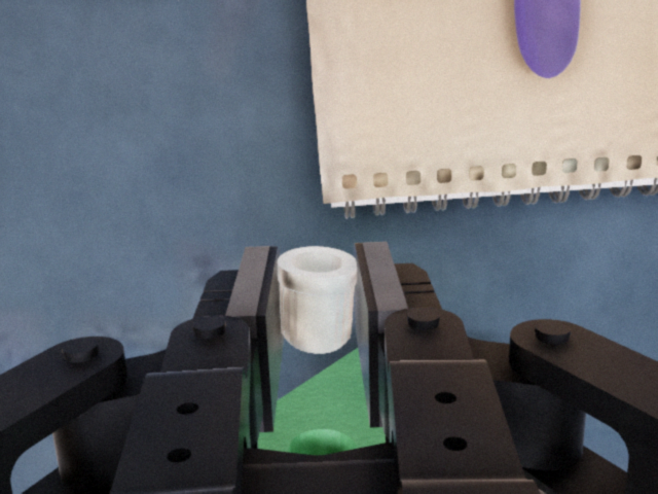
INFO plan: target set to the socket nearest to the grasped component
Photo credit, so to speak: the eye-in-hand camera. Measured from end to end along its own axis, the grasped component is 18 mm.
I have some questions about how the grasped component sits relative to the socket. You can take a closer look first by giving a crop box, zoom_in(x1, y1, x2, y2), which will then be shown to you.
zoom_in(150, 114, 530, 494)
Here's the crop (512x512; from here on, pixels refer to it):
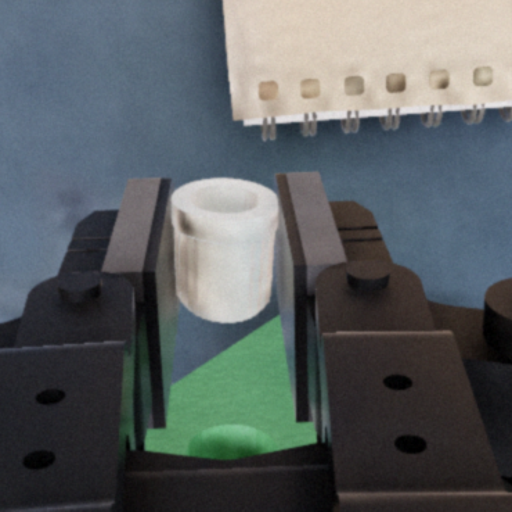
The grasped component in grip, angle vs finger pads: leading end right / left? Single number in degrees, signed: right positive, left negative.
-4
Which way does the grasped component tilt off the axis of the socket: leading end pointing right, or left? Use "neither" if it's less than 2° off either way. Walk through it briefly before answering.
Leading end at x=223, y=304
10 mm back along its center line: x=225, y=245
If it were straight, that would be at x=224, y=245
The difference has a component of 0.9 px right
At about 6.63 px/mm, that's 0.9 / 6.63 = 0.1 mm
Its back end leans asin(0.1 / 10) = 1° that way, so its leading end points left
Answer: neither
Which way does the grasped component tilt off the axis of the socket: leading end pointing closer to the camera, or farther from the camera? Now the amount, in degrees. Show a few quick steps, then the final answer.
If it were straight, the grasped component would be seen about 61° from end-on
It's seen about 61° from end-on
Its back end leans 61 - 61 = 0°
Answer: 0°
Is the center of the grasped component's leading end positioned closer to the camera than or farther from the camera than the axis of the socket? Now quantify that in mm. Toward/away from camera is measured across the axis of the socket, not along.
Closer, 9.9 mm
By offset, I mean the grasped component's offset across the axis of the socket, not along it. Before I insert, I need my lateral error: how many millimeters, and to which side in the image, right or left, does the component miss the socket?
2.0 mm, left
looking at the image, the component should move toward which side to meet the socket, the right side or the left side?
the right side
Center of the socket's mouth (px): x=233, y=451
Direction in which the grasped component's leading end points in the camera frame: [-0.03, 0.93, 0.38]
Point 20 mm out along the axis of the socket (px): x=235, y=353
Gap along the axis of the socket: 34.8 mm
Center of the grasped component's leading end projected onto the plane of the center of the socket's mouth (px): x=220, y=488
